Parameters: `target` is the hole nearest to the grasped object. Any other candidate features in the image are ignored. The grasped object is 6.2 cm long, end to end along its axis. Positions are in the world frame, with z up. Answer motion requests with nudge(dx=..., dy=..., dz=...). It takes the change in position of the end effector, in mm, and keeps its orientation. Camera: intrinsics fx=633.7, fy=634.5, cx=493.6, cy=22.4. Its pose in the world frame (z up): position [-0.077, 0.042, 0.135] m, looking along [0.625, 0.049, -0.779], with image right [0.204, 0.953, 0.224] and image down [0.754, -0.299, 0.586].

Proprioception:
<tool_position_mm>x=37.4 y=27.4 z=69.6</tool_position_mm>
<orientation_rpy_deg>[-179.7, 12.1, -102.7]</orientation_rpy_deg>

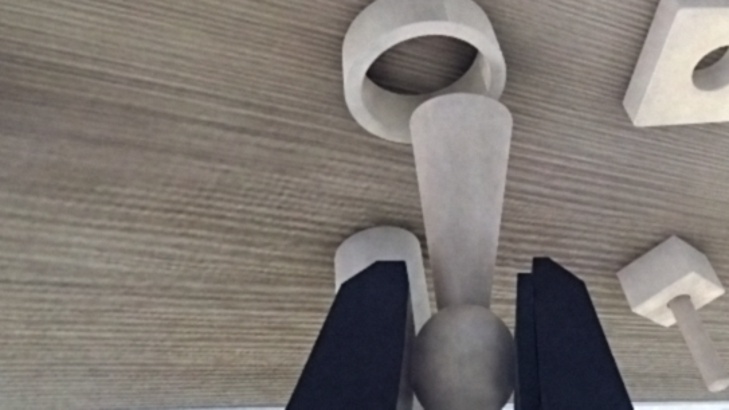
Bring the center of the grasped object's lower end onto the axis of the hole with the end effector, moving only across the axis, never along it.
nudge(dx=-1.1, dy=-5.9, dz=0.0)
